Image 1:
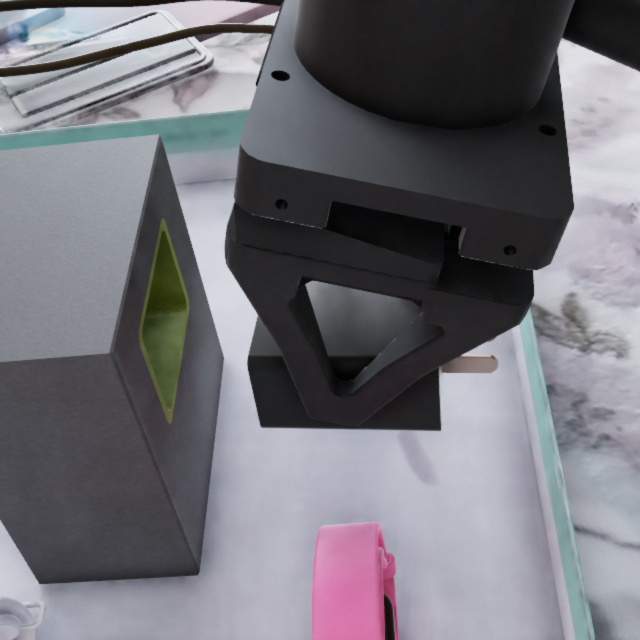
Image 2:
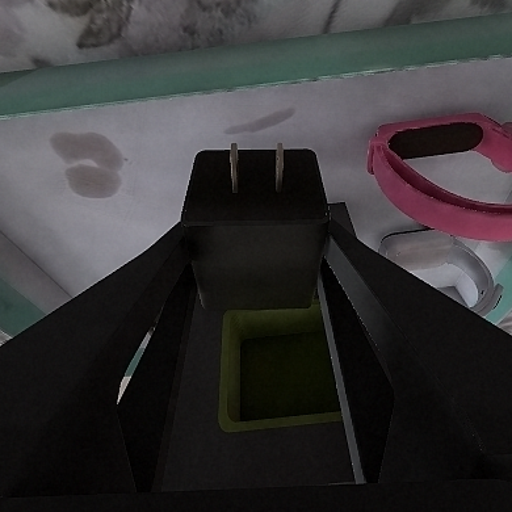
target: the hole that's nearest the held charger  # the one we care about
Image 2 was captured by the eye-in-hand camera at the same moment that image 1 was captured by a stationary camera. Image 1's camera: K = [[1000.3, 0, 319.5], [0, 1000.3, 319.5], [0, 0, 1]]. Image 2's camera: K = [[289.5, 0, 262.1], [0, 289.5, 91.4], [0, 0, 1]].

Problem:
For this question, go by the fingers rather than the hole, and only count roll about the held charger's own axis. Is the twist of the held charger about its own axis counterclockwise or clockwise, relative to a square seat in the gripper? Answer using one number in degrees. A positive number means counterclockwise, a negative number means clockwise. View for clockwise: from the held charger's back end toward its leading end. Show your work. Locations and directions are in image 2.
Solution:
Across its leading end, its midline runs from [206, 269] to [308, 267]
Square in the fingers, that would run from [206, 270] to [308, 267]
So it's rolled about 0°
So: 0

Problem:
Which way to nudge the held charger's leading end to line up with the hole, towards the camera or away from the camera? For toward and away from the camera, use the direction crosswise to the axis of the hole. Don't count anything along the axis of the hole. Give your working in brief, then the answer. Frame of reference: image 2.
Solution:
Image 2: leading end at [257, 268], hole at [284, 356]
Image 1: leading end at [264, 347], hole at [166, 319]
Let g be the gap along the axis, d the offset away from image 2's camera, and s the offset to the right in image 2
s ≈ -3.7 mm
In image 2 it looks 27.1 mm out along the axis: 0.24 g + 0.97 d + 0.05 s = 27.1
In image 1 it looks 27.5 mm out along the axis: 0.97 g + 0.2 d - 0.15 s = 27.5
Solving: g = 23.2 mm, d = 22.4 mm
So: towards

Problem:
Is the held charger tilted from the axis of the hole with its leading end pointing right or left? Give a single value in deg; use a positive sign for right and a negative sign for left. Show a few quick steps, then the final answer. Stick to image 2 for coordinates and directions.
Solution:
Leading end at [257, 268]
50 mm back along its center line: [255, 185]
If it were straight, that would be at [239, 188]
The difference has a component of 16.5 px right
At about 3.3 px/mm, that's 16.5 / 3.3 = 5.0 mm
Its back end leans asin(5.0 / 50) = 6° that way, so its leading end points left
So: -6

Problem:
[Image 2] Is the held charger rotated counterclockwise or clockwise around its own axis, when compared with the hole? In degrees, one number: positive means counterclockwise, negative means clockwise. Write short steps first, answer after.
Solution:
Across its leading end, its midline runs from [206, 269] to [308, 267]
Matched to the hole, that would run from [206, 271] to [308, 265]
So it's rolled about 2° clockwise
So: -2
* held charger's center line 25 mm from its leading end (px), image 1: [349, 348]
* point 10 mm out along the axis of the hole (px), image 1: [202, 316]
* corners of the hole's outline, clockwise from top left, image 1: [163, 225], [187, 305], [170, 416], [140, 335]
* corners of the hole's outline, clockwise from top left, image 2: [229, 313], [331, 302], [354, 409], [226, 423]
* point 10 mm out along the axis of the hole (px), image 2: [283, 347]
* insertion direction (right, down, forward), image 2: [0.10, 0.83, 0.55]
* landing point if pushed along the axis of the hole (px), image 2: [263, 294]
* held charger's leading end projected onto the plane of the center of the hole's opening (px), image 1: [186, 354]

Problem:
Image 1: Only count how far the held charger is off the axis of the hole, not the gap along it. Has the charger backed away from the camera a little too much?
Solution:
Yes

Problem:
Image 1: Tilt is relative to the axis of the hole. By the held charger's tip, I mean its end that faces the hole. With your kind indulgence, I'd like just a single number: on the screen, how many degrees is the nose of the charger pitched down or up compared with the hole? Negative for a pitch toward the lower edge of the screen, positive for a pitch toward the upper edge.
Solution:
+5°

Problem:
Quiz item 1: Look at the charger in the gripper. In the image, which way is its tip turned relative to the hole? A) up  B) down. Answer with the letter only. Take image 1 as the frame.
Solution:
A

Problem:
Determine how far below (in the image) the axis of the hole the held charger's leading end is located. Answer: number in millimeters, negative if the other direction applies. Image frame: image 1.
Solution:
10.4
